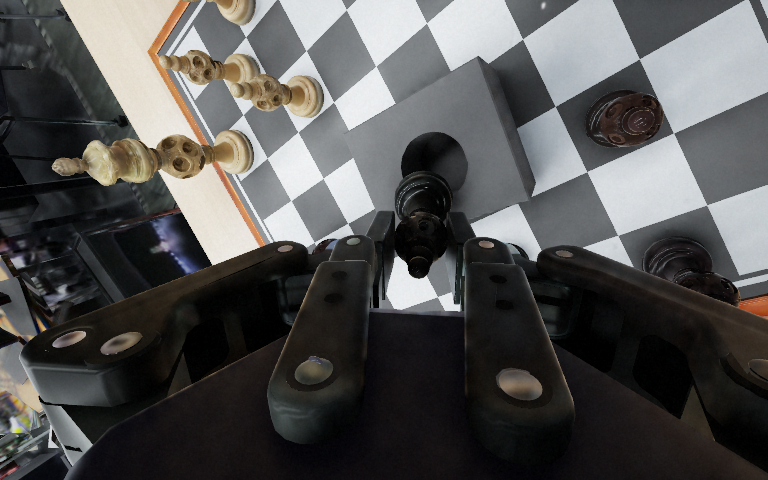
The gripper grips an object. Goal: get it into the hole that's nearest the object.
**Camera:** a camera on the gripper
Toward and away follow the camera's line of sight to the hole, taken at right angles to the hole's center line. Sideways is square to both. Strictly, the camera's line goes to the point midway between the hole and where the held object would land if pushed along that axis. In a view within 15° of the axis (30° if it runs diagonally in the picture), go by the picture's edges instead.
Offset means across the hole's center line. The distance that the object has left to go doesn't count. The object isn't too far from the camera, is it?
Yes, it is.
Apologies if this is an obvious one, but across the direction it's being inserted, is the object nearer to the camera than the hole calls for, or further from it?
further
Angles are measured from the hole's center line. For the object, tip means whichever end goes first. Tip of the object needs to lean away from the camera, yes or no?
No
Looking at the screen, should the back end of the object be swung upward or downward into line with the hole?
upward
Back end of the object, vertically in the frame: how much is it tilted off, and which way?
17°, down
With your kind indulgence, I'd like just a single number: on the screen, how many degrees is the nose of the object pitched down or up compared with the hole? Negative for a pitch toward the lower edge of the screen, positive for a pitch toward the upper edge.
+17°
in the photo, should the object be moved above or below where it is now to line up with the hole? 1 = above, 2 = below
1
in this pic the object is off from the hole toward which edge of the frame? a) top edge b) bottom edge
b
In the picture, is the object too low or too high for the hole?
It's too low in the picture.
